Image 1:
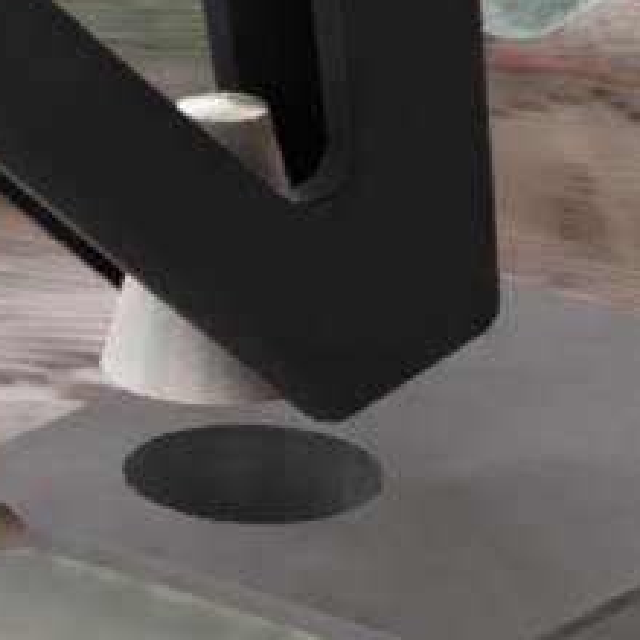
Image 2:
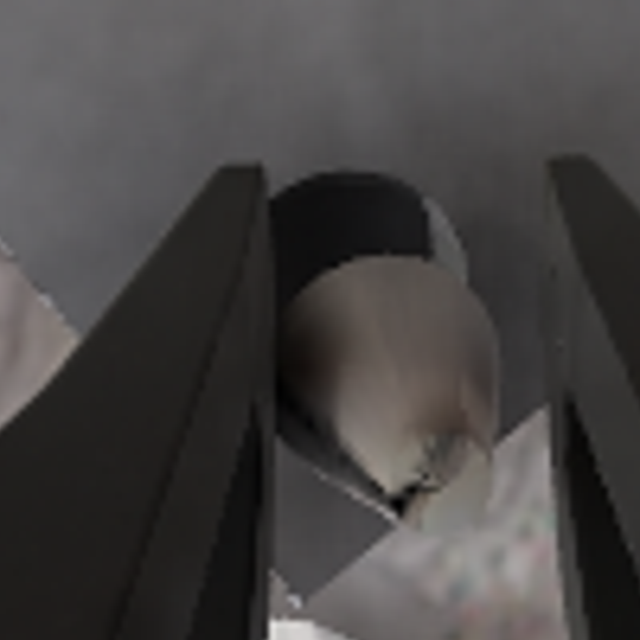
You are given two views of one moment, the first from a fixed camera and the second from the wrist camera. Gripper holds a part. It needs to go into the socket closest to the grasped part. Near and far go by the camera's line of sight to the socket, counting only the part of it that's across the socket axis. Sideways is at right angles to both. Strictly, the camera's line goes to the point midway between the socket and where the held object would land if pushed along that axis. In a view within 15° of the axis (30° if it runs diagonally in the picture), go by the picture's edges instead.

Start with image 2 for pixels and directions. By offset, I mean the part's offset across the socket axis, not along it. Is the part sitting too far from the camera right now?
Yes

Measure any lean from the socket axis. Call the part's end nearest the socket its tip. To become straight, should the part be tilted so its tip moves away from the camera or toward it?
It should be tilted so its tip moves away from the camera.

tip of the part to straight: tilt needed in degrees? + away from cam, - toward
+2°

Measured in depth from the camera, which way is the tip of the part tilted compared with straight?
Toward the camera
